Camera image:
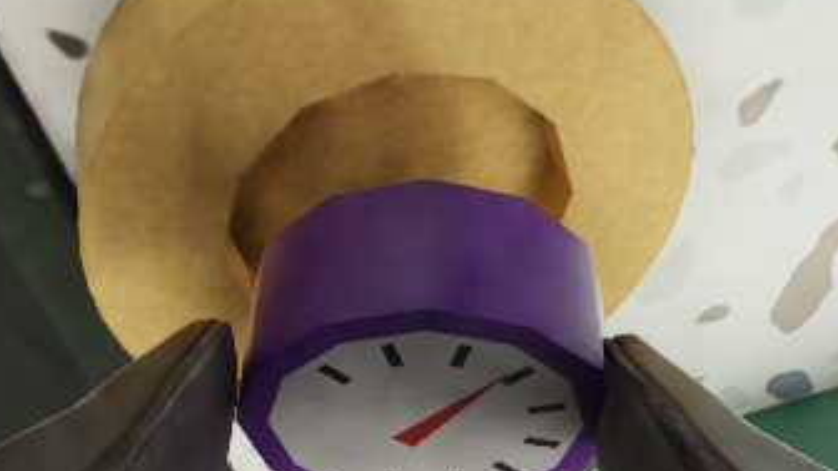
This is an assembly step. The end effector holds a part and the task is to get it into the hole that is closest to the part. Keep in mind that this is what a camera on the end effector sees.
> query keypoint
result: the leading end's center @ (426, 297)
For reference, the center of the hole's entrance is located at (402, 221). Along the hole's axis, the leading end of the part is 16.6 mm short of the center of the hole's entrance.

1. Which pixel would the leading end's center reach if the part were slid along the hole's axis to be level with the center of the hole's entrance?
(398, 220)
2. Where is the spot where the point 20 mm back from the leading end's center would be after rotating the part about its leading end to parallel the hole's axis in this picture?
(466, 407)
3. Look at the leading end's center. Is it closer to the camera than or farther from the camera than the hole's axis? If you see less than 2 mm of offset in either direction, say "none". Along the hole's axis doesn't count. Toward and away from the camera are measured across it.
none
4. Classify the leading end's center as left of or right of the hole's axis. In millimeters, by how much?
Left, 0.6 mm
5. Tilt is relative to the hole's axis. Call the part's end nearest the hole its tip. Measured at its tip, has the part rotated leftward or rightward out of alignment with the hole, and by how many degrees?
Rightward, 16.1°
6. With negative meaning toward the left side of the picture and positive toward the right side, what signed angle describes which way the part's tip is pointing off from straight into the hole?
+16.1°
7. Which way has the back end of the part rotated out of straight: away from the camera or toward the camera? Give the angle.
Away from the camera, 4.4°
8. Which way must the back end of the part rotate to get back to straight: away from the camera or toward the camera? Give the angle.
Toward the camera, 4.4°
